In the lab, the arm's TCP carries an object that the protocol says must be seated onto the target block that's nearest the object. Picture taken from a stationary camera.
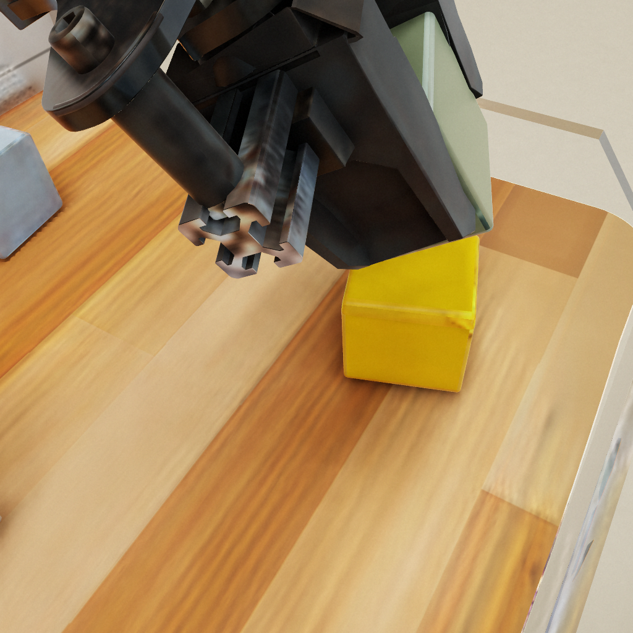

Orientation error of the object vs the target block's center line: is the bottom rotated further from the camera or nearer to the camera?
further
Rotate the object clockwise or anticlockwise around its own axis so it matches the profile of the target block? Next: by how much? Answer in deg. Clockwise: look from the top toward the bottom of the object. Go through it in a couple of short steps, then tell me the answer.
Across its bottom, its midline runs from (360,218) to (492,175)
Matched to the target block, that would run from (360,216) to (492,178)
So it's rolled about 3° anticlockwise
Answer: clockwise, 3 deg
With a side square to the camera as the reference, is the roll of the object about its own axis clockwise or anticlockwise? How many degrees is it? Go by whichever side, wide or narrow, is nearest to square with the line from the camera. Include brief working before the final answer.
Across its bottom, its midline runs from (360,218) to (492,175)
Square to the camera, that would run from (363,237) to (485,157)
So it's rolled about 24° clockwise
Answer: clockwise, 24 deg
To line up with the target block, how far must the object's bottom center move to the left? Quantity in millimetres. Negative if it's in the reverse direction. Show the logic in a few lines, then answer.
Bottom at (422,198), target block at (413,266)
Gap along the axis ≈ 19.9 mm
Pushed straight on, it lands at (416,266)
Its miss has a component of 2.4 px to the right
Scale that way ≈ 4.36 px/mm
Offset = 2.4 / 4.36 = 0.6 mm
Answer: +0.6
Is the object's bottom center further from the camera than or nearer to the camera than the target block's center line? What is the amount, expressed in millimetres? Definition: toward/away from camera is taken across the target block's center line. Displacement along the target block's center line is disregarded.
further, 0.3 mm
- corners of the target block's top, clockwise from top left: (359,221), (481,232), (476,320), (340,304)
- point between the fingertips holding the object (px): (417,171)
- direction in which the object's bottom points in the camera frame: [0.53, 0.51, 0.68]
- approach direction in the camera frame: [0.05, 0.65, 0.76]
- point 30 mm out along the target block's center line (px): (424,158)
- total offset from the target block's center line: 0.6 mm
